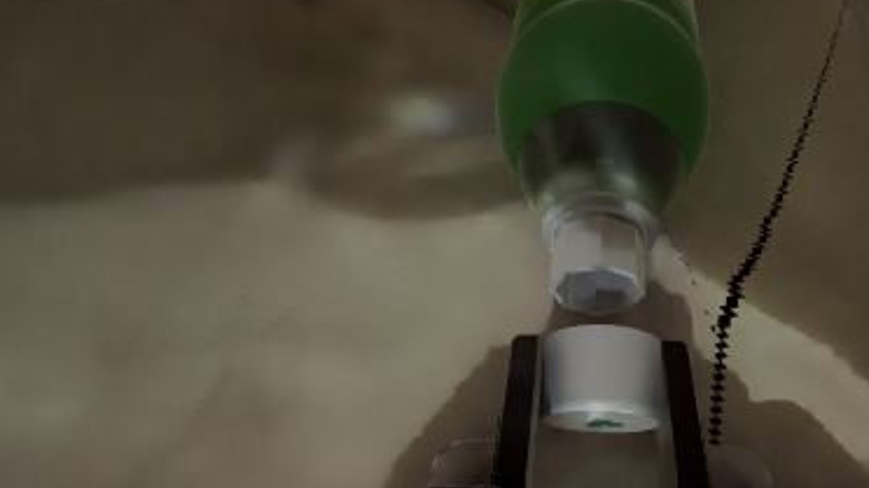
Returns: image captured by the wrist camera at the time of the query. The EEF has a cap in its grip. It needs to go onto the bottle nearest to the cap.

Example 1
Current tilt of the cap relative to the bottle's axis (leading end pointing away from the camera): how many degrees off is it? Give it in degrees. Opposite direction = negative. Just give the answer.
-6
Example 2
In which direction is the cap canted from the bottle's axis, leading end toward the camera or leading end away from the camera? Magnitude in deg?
6° toward
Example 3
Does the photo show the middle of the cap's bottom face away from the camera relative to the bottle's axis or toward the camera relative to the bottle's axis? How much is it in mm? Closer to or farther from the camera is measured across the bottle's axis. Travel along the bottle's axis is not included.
5 mm away
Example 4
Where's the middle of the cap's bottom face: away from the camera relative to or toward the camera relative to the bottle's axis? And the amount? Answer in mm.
5 mm away
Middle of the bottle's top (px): (597, 292)
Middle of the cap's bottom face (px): (603, 347)
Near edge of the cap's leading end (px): (604, 324)
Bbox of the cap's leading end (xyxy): [544, 324, 663, 364]
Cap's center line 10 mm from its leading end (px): (602, 385)
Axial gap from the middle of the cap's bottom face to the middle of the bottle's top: 13 mm
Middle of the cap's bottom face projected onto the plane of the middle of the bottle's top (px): (604, 303)
